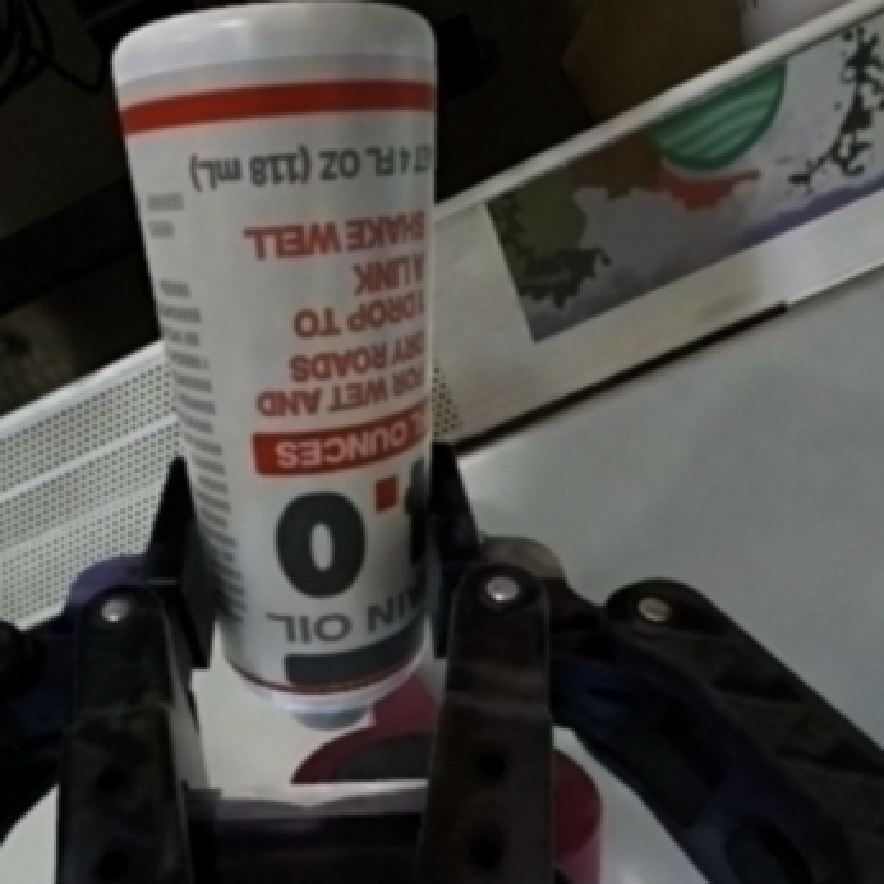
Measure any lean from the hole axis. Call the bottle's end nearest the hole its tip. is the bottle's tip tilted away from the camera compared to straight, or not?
yes
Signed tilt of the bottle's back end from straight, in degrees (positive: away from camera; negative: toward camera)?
-19.7°
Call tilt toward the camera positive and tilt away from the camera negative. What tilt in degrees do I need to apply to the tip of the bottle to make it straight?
+19.7°
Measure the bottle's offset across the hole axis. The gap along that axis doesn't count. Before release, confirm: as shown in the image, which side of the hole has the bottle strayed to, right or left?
Left
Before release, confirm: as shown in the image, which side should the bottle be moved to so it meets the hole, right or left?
Right
